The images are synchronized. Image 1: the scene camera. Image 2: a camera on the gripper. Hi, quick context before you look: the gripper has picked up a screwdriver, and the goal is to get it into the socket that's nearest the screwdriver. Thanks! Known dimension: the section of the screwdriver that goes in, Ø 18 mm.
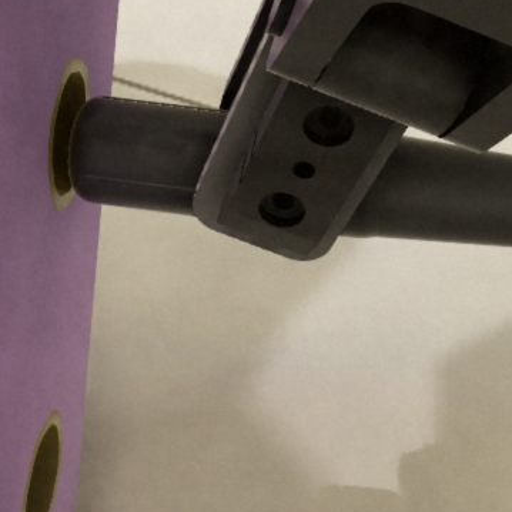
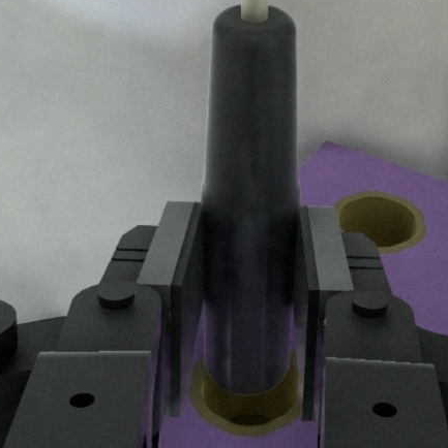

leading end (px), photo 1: [77, 146]
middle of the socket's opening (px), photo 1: [70, 133]
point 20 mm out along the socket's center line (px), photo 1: [190, 148]
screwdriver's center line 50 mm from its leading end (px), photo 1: [380, 184]
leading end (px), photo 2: [247, 368]
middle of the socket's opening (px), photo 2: [250, 383]
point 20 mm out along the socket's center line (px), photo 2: [251, 314]
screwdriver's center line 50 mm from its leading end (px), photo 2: [251, 179]
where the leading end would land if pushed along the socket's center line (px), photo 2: [247, 371]
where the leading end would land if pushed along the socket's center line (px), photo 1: [72, 146]
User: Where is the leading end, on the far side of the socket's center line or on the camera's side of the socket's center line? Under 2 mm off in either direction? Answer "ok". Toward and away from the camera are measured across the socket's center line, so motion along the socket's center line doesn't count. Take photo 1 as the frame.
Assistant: far side
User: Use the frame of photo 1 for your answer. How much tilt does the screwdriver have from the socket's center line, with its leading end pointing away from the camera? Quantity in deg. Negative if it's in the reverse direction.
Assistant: 1
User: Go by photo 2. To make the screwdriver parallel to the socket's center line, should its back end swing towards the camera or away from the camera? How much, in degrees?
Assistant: 0°
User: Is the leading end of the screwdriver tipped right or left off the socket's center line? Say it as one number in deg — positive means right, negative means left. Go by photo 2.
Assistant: 0
